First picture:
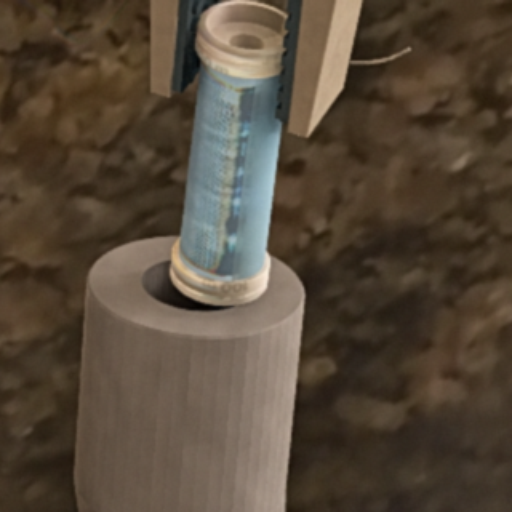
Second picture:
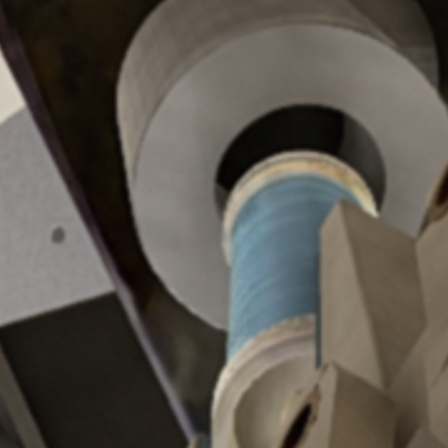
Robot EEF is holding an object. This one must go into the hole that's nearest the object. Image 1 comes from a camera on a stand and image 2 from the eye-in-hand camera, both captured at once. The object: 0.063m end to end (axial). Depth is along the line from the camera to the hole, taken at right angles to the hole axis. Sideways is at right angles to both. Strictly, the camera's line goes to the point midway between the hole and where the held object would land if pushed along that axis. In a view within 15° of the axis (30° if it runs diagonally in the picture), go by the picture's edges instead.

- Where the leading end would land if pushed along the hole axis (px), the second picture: [298, 218]
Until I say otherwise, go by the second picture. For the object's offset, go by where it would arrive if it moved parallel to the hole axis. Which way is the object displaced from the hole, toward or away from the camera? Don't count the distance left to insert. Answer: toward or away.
away
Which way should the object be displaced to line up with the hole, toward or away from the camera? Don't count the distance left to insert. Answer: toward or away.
toward
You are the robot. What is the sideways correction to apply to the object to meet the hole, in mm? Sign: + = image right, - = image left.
+2 mm
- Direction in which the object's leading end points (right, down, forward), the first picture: [-0.07, 0.79, 0.61]
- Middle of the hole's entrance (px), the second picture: [300, 186]
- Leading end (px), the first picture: [218, 278]
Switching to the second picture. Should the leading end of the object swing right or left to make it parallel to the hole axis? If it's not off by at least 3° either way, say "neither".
Left
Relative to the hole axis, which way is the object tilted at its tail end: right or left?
Left
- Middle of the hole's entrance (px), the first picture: [196, 284]
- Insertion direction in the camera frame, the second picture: [-0.15, -0.18, 0.97]
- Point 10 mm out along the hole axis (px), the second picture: [313, 209]
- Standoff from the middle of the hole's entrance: 0.1 cm
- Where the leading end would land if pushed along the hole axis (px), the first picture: [217, 285]
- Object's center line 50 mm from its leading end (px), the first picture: [243, 73]
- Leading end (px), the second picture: [300, 221]
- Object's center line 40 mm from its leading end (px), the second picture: [310, 346]
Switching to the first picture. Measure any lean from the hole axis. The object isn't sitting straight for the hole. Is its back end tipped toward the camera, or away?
Toward
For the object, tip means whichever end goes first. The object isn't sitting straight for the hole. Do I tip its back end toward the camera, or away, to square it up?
Away
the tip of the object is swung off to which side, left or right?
left
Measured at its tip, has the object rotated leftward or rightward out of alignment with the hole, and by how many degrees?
Leftward, 2°
